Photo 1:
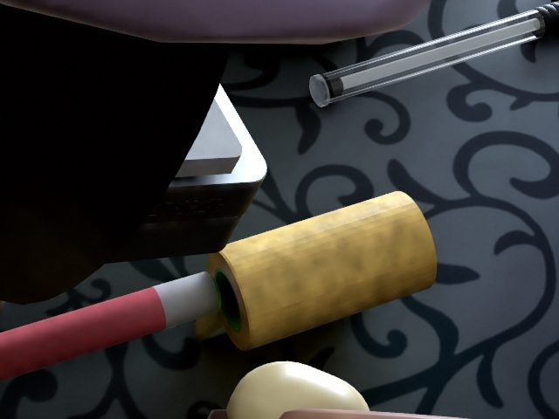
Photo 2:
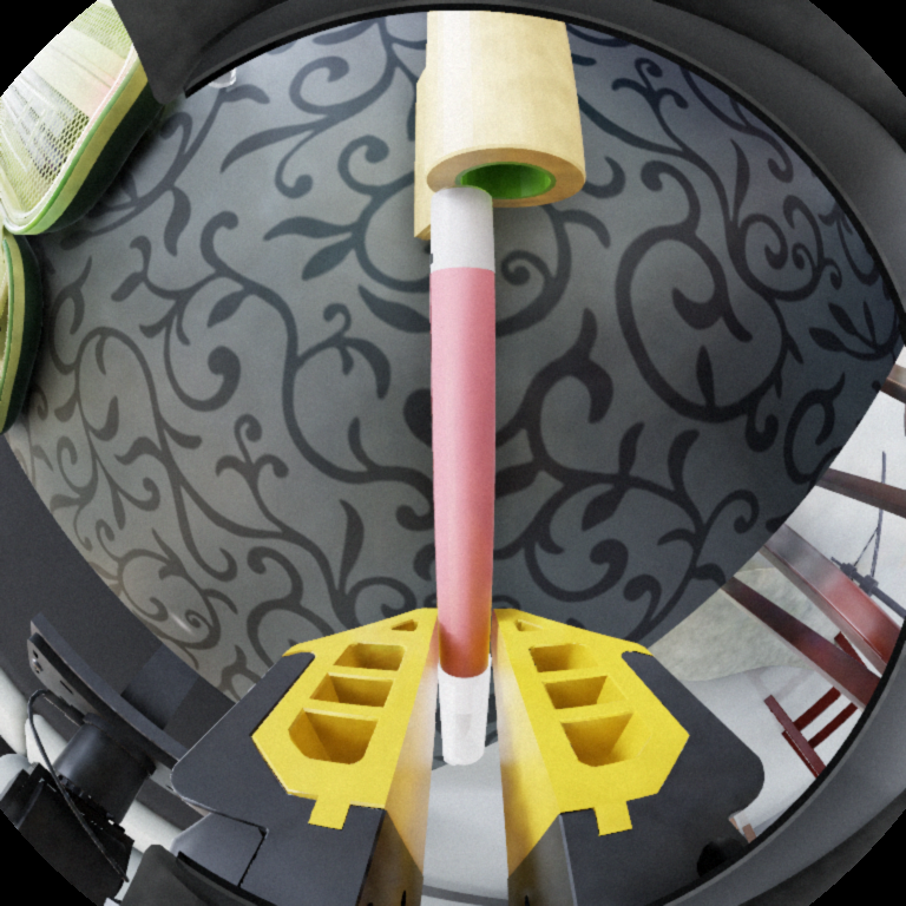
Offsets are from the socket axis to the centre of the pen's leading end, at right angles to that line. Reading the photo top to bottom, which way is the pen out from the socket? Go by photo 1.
Toward the top
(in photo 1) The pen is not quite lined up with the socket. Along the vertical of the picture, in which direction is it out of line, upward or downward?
Upward
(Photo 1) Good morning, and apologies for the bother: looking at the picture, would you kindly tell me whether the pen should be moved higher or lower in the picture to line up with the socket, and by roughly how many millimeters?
Lower, by 3 mm
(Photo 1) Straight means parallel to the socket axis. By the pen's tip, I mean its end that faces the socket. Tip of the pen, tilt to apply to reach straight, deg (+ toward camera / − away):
2°
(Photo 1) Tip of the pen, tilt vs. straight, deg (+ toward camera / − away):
-2°
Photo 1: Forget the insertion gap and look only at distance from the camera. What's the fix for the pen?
Move it toward the camera.
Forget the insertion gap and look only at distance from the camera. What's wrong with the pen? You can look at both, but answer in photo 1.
Too far from the camera.
